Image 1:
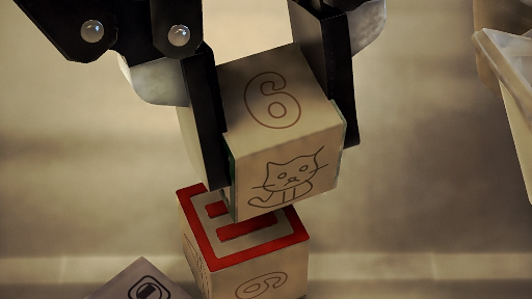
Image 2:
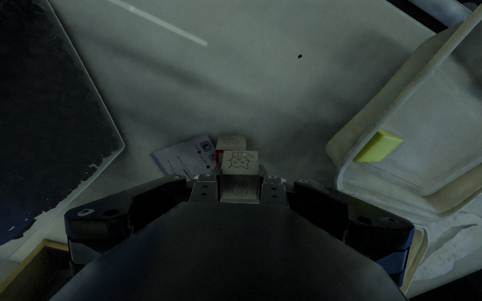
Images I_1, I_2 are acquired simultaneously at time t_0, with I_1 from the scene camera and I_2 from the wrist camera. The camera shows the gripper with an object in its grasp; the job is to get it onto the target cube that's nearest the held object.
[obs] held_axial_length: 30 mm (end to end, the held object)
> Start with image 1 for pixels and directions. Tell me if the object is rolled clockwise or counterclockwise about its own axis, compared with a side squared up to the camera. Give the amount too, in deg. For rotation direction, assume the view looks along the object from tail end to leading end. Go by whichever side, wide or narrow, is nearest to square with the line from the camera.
counterclockwise, 25°
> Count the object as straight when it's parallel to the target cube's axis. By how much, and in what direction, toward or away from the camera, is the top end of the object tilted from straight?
4° toward the camera
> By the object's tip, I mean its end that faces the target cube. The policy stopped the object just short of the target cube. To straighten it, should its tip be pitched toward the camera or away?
Its tip should be pitched toward the camera.
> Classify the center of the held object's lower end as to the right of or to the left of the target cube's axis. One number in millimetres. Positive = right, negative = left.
6.9
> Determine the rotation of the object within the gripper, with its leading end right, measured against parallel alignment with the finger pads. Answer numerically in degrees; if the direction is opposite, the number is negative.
0
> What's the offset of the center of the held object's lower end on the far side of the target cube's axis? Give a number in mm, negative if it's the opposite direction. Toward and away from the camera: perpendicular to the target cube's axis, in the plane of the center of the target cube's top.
9.9
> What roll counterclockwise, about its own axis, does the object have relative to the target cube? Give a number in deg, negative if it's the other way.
1
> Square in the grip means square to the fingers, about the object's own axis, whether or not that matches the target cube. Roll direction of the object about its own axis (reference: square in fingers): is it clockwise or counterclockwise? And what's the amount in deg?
counterclockwise, 1°
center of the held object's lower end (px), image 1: [264, 164]
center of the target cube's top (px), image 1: [241, 213]
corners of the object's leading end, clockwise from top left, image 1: [195, 141], [292, 109], [336, 189], [234, 225]
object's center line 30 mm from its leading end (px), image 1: [268, 96]
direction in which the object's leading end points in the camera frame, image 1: [-0.03, 0.58, 0.81]
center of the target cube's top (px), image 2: [230, 162]
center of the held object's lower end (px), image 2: [240, 163]
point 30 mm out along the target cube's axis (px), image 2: [227, 183]
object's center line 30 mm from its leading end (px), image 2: [239, 187]
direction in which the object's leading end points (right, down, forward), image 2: [0.02, -0.61, 0.79]
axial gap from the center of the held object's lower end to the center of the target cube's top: 8.9 mm
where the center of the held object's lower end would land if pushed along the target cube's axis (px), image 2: [240, 157]
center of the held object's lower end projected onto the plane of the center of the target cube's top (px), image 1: [264, 184]
